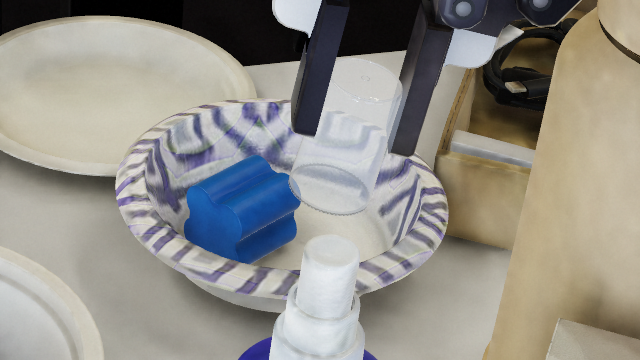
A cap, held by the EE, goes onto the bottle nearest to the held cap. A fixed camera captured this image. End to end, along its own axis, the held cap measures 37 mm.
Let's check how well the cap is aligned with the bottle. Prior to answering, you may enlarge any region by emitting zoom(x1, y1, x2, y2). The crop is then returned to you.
zoom(220, 10, 520, 310)
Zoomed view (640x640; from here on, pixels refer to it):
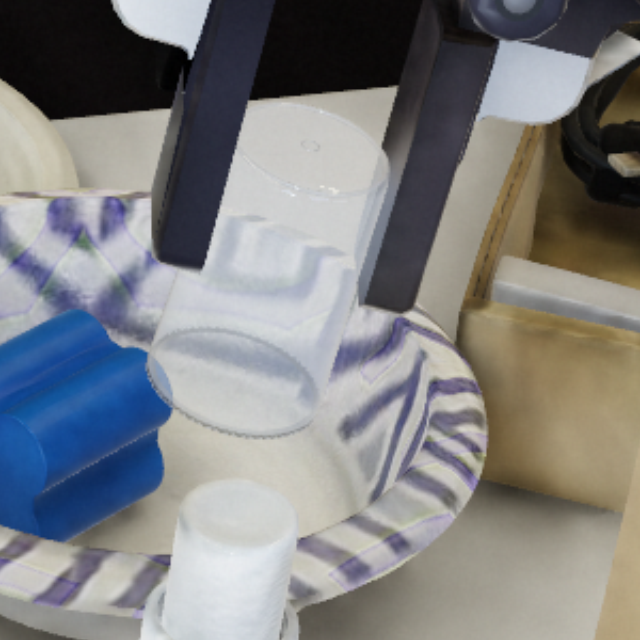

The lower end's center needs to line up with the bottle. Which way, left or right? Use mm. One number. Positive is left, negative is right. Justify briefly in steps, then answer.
Lower end at (233, 382), bottle at (240, 512)
Gap along the axis ≈ 23.3 mm
Pushed straight on, it lands at (214, 525)
Its miss has a component of 23.8 px left
Scale that way ≈ 7.57 px/mm
Offset = 23.8 / 7.57 = 3.1 mm
Answer: -3.1

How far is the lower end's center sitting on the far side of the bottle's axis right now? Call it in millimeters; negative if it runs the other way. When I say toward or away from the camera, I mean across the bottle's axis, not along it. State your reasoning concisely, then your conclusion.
Lower end at (233, 382), bottle at (240, 512)
Gap along the axis ≈ 23.3 mm
Pushed straight on, it lands at (214, 525)
Its miss has a component of 16.8 px towards the camera
Scale that way ≈ 4.62 px/mm
Offset = 16.8 / 4.62 = 3.6 mm
Answer: -3.6

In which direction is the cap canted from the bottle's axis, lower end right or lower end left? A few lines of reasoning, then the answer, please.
Lower end at (233, 382)
30 mm back along its center line: (295, 191)
If it were straight, that would be at (259, 185)
The difference has a component of 36.4 px right
At about 8.12 px/mm, that's 36.4 / 8.12 = 4.5 mm
Its tail end leans asin(4.5 / 30) = 9° that way, so its lower end points left
Answer: left
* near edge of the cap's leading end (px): (226, 434)
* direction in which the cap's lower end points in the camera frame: [-0.25, 0.79, 0.56]
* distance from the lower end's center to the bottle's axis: 4.8 mm
